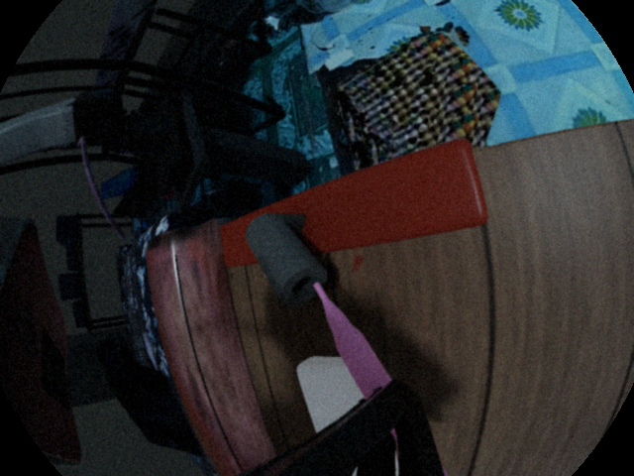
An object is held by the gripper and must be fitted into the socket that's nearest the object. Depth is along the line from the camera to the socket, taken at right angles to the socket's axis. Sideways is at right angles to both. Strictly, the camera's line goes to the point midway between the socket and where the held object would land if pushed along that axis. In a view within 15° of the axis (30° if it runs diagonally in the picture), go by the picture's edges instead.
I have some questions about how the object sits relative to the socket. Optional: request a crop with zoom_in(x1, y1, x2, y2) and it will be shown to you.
zoom_in(260, 230, 390, 360)
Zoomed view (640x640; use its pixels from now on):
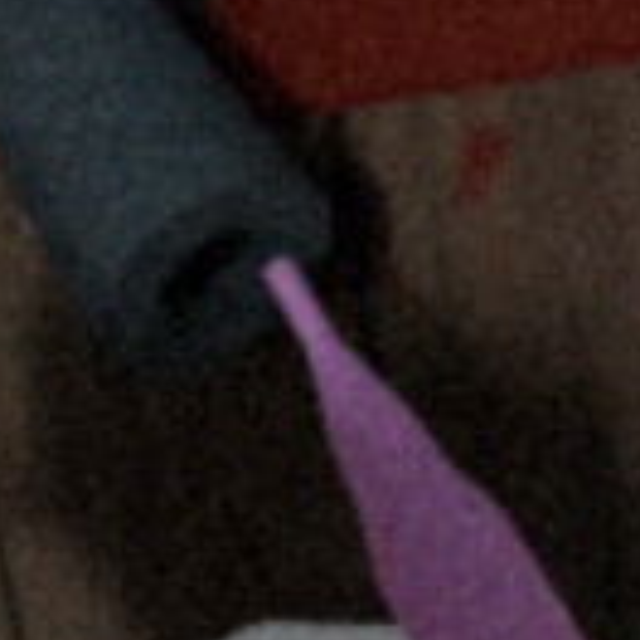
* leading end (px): (278, 268)
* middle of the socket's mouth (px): (220, 280)
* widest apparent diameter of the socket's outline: 140 px
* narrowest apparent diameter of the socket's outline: 79 px
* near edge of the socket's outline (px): (194, 247)
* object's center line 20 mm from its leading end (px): (381, 448)
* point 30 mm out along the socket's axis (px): (403, 528)
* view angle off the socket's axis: 56°
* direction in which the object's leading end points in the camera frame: [-0.41, -0.62, 0.67]
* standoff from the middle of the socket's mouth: 4.3 mm
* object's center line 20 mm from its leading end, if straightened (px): (406, 430)
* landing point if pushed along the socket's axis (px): (254, 236)
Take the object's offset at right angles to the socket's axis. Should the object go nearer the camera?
No
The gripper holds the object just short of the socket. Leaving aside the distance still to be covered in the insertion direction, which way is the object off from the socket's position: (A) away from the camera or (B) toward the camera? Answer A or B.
B
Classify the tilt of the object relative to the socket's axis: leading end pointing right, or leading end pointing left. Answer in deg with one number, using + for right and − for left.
7
